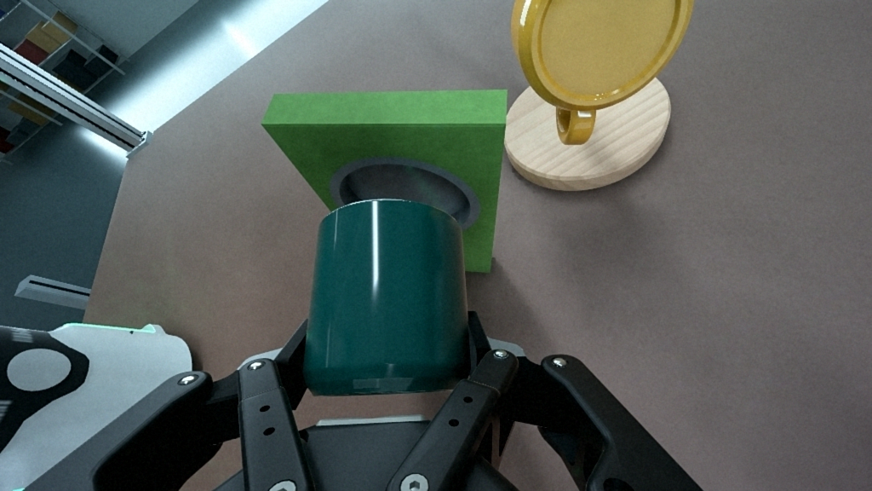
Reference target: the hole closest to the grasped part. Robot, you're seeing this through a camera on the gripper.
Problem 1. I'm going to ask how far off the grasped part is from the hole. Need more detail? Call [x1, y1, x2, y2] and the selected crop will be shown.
[110, 31, 570, 491]
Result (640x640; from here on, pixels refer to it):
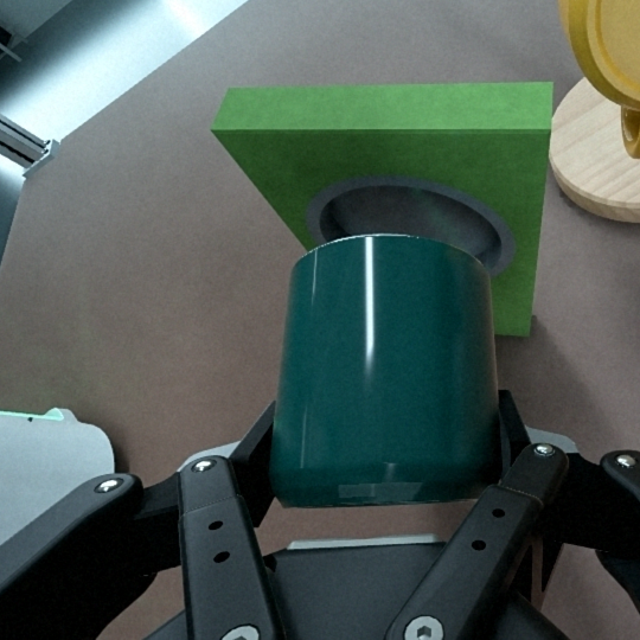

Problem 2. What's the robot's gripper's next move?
Tilt the grasped part's tail end 9° to the left and 3° further from the camera, pivoting on its leading end. Move the grasped part 4 mm to the right and 12 mm further from the camera. Then slide it straight in.
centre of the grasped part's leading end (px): [392, 286]
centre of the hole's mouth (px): [411, 243]
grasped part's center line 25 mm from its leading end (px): [391, 350]
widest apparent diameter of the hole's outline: 185 px
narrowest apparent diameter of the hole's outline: 94 px
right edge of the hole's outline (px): [498, 260]
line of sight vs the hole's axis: 60°
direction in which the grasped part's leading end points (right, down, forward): [-0.04, -0.90, 0.43]
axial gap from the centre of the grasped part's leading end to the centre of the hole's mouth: 27 mm
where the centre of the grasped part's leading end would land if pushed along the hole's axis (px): [404, 226]
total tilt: 9°
